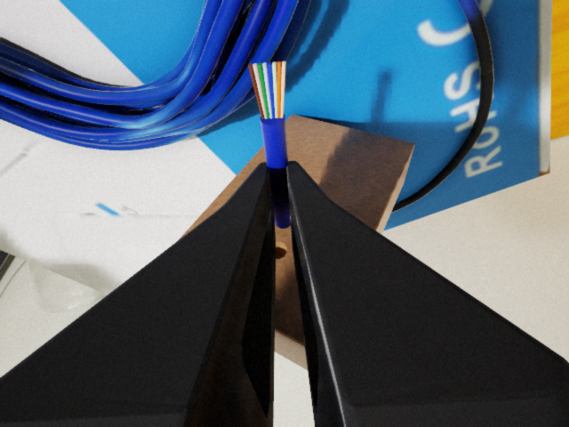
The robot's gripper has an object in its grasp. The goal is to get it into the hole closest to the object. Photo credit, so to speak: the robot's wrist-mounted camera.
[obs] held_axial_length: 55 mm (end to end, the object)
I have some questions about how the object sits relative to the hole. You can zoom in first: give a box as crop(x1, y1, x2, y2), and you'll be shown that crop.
crop(210, 140, 360, 290)
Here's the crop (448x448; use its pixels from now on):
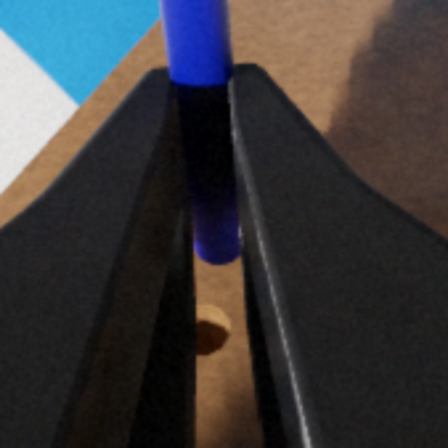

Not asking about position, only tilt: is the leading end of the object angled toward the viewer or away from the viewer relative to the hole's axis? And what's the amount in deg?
Away, 3°

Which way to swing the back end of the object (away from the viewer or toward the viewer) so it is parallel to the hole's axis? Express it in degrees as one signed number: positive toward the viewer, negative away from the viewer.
-3

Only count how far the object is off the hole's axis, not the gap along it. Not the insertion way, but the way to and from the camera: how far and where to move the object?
1.5 mm closer to the camera

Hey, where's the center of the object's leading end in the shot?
(220, 243)

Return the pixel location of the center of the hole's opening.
(199, 329)

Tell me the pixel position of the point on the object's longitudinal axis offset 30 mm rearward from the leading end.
(199, 47)

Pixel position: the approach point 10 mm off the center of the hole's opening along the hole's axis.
(190, 282)

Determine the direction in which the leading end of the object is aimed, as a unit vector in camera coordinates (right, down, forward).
[0.06, 0.61, 0.79]

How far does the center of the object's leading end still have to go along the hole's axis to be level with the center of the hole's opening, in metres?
0.0144 m

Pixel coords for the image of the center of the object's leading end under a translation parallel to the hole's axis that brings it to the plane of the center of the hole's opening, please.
(229, 314)

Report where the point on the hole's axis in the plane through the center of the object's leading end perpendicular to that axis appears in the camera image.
(186, 259)

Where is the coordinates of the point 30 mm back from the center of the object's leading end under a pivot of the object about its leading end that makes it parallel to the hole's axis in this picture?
(192, 37)

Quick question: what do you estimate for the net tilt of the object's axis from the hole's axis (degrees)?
3°
